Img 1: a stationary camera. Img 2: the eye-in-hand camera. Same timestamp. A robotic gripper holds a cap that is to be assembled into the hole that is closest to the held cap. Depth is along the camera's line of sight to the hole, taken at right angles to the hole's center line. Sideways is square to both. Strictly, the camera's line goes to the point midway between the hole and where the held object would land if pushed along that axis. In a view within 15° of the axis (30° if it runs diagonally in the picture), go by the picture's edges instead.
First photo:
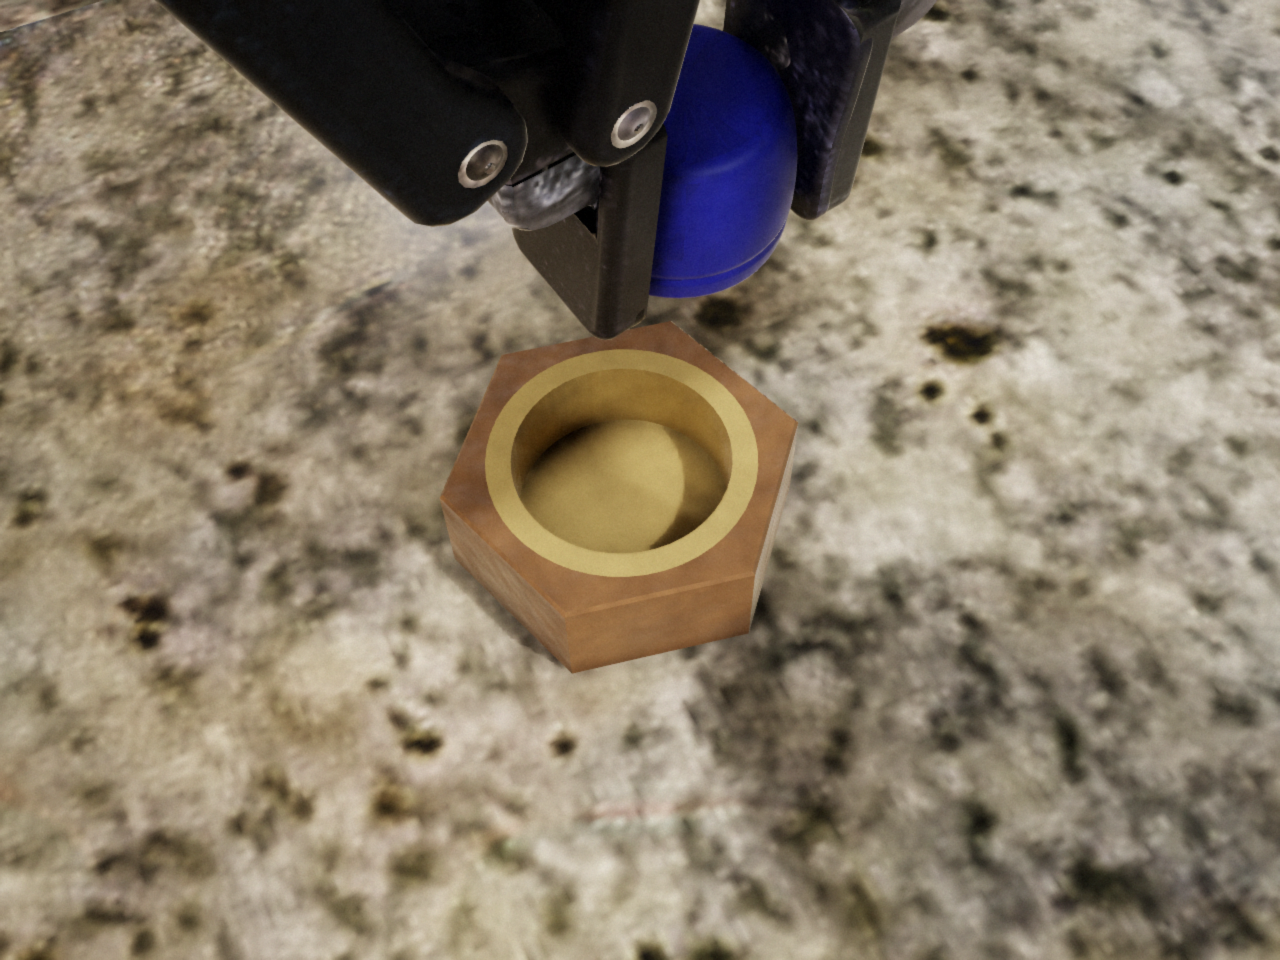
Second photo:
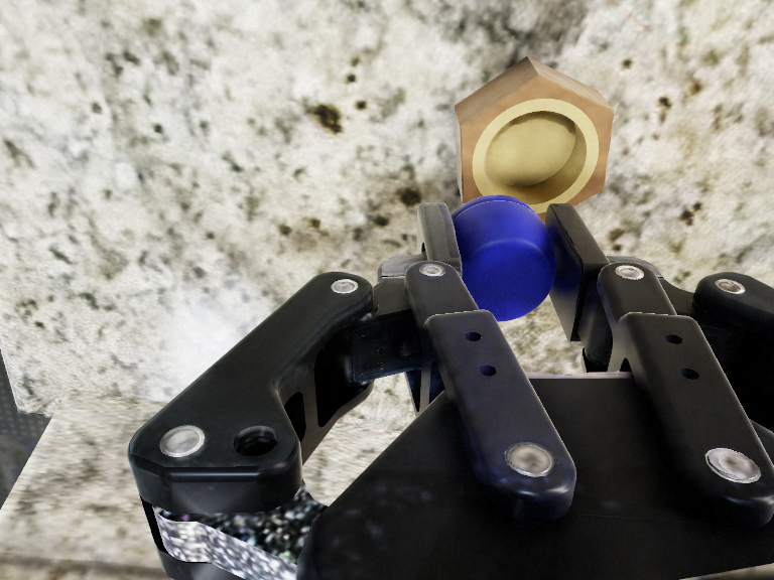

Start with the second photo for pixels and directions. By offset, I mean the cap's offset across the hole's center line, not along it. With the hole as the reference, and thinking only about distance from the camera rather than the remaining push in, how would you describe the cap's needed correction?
Closer to the camera

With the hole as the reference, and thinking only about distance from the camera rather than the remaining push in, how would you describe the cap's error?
Further from the camera than the target

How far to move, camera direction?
2.2 mm toward the camera.

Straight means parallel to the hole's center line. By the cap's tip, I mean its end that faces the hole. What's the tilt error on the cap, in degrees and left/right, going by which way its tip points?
2° left

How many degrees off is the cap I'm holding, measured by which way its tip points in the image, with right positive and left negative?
-2°

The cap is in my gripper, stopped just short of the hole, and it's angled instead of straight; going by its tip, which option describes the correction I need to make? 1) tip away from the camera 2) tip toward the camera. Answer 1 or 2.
2

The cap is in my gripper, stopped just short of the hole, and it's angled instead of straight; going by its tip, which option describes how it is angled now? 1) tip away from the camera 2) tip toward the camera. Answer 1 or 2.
1

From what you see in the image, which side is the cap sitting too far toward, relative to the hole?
The left

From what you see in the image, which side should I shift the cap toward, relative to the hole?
The right

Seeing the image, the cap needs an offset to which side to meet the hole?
The right
